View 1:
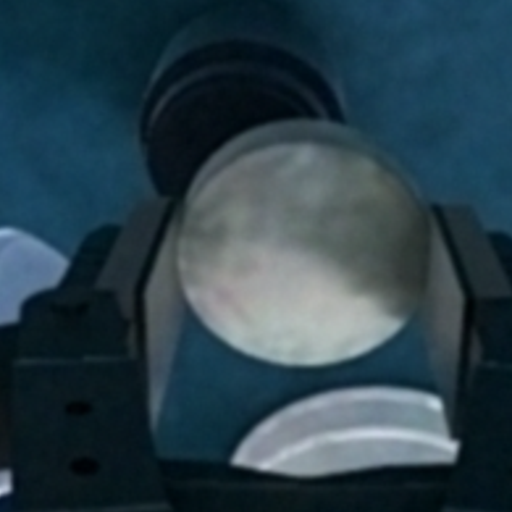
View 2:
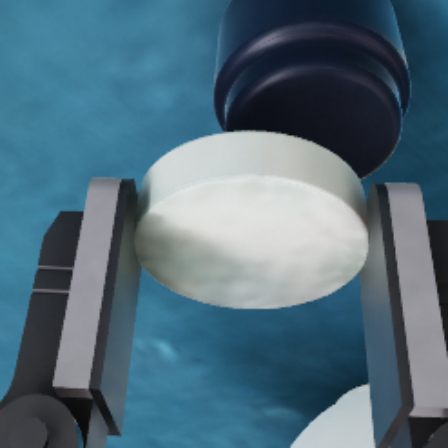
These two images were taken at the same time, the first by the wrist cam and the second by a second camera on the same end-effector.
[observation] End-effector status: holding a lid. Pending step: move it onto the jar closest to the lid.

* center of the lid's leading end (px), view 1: (304, 231)
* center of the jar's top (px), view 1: (238, 164)
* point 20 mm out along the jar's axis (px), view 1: (230, 220)
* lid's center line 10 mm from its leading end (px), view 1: (304, 260)
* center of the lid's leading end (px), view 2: (249, 205)
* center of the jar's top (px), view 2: (312, 137)
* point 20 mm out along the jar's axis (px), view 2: (317, 212)
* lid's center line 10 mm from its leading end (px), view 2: (248, 251)
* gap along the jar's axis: 0.0201 m
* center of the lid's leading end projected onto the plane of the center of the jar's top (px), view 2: (251, 129)
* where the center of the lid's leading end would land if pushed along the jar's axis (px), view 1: (304, 174)

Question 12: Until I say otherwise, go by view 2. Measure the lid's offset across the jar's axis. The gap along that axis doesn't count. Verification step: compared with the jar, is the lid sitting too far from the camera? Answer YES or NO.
NO

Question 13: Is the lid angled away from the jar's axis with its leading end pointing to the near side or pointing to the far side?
near side

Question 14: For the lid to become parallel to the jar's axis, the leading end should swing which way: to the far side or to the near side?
far side

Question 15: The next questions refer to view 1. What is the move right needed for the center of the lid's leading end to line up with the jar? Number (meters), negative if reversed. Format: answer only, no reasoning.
-0.0121

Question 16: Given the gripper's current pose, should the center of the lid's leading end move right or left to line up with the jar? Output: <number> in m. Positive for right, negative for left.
-0.0121

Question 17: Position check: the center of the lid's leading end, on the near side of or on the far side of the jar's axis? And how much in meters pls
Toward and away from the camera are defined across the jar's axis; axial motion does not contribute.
0.0011 m to the far side

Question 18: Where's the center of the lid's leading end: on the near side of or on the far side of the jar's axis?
far side
